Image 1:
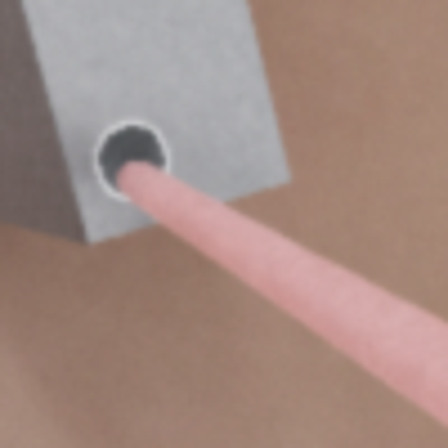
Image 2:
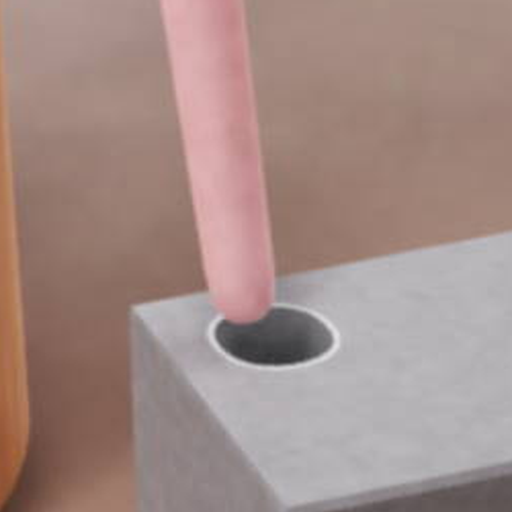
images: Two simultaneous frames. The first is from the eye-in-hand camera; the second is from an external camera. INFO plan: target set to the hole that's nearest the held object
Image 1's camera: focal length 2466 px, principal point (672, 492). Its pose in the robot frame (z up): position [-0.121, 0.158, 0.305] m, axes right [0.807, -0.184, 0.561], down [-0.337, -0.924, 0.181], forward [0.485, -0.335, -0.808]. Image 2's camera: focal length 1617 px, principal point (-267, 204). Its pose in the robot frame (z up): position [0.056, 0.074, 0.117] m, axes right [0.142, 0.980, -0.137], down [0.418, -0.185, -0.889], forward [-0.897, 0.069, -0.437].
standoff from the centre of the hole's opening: 1 mm
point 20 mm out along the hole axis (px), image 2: (275, 51)
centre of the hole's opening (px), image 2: (273, 335)
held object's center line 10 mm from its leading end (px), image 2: (226, 180)
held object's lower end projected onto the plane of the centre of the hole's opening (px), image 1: (127, 176)
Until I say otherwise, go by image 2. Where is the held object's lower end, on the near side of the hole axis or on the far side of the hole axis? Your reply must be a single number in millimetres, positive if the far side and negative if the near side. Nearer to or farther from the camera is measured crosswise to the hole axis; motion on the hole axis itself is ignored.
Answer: 0
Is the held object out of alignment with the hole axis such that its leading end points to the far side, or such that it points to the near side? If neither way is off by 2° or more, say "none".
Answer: near side
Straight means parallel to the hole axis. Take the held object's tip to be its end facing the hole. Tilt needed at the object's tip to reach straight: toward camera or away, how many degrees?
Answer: Away, 4°
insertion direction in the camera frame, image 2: [0.14, 0.89, 0.44]
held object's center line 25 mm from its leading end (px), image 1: (209, 225)
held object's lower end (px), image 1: (130, 177)
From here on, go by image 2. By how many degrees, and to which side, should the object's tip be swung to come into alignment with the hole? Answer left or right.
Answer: 7 degrees, left
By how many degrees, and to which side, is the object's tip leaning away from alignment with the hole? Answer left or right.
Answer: 7 degrees, right
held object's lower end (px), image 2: (246, 320)
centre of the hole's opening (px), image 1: (132, 160)
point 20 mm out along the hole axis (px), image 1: (210, 175)
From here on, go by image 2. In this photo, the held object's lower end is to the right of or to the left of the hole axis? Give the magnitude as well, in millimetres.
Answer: 2 mm left
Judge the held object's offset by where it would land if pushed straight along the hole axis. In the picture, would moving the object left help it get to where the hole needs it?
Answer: No
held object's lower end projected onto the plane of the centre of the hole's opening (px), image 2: (246, 332)
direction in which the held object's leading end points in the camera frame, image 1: [-0.48, -0.29, 0.83]
